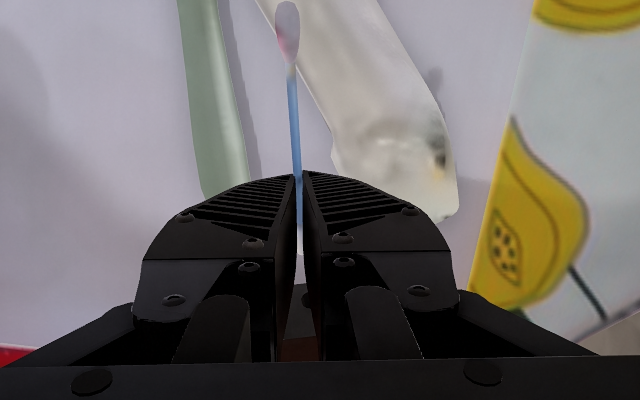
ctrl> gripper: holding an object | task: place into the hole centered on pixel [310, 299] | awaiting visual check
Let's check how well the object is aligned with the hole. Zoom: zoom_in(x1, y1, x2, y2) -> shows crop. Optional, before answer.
zoom_in(220, 150, 410, 340)
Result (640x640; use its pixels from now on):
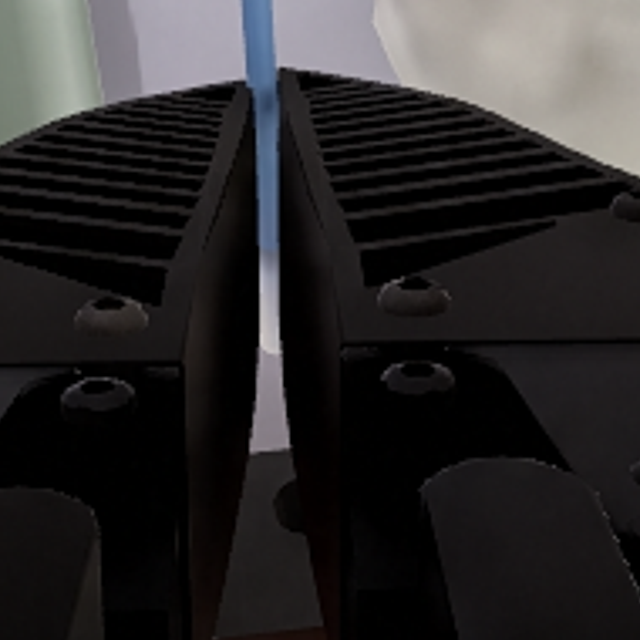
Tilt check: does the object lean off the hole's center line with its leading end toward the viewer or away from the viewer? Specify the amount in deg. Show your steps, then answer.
Leading end at [279, 345]
30 mm back along its center line: [262, 104]
If it were straight, that would be at [230, 129]
The difference has a component of 19.7 px away from the viewer
At about 8.3 px/mm, that's 19.7 / 8.3 = 2.4 mm
Its tail end leans asin(2.4 / 30) = 5° that way, so its leading end points toward the viewer
=> 5 deg toward
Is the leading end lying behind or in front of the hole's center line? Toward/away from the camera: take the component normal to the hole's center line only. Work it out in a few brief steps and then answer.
Leading end at [279, 345], hole at [306, 504]
Gap along the axis ≈ 16.5 mm
Pushed straight in, it lands at [301, 441]
Its miss has a component of 62.7 px away from the viewer
Scale that way ≈ 8.28 px/mm
Offset = 62.7 / 8.28 = 7.6 mm
=> Behind
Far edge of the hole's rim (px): [299, 476]
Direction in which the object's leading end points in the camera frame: [0.03, 0.75, 0.66]
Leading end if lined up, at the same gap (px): [284, 410]
